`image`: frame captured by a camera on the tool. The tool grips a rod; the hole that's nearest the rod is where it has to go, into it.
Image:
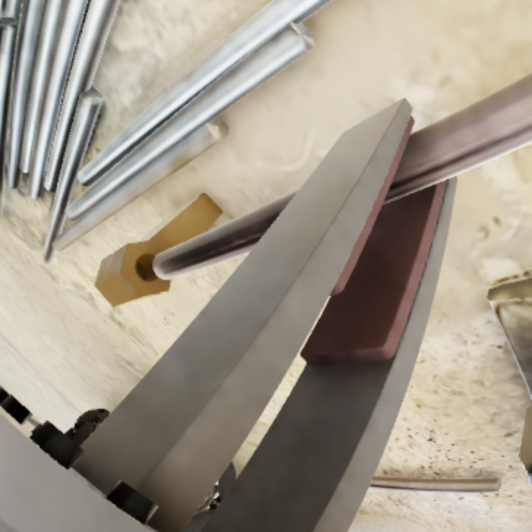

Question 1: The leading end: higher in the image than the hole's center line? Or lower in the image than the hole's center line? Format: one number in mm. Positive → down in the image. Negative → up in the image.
+2.4
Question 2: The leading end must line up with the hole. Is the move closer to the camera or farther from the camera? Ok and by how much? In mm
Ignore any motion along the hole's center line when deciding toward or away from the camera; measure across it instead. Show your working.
Leading end at x=164, y=266, hole at x=148, y=267
Gap along the axis ≈ 7.6 mm
Pushed straight in, it lands at x=156, y=269
Its miss has a component of 6.1 px farther from the camera
Scale that way ≈ 1.91 px/mm
Offset = 6.1 / 1.91 = 3.2 mm
So: Closer, 3.2 mm
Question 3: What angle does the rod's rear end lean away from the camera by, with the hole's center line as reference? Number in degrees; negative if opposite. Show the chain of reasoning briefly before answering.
Leading end at x=164, y=266
50 mm back along its center line: x=228, y=241
If it were straight, that would be at x=230, y=235
The difference has a component of 4.6 px closer to the camera
At about 2.2 px/mm, that's 4.6 / 2.2 = 2.1 mm
Its rear end leans asin(2.1 / 50) = 2° that way, so its leading end points farther from the camera
So: -2
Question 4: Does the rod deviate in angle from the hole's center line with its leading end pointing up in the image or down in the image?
Up
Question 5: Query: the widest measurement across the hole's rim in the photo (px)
30 px
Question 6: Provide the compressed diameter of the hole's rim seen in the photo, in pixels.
26 px
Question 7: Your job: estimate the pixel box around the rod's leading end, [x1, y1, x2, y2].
[151, 252, 176, 279]
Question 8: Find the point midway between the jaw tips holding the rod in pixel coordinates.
x=399, y=157
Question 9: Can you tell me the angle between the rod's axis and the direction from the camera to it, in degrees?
28°
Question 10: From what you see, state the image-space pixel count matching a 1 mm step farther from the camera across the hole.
1.9
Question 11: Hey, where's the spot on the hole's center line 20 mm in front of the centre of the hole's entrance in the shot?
x=169, y=257
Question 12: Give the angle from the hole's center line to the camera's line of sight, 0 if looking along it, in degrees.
29°
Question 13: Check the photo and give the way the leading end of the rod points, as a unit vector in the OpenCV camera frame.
[-0.51, 0.32, 0.80]
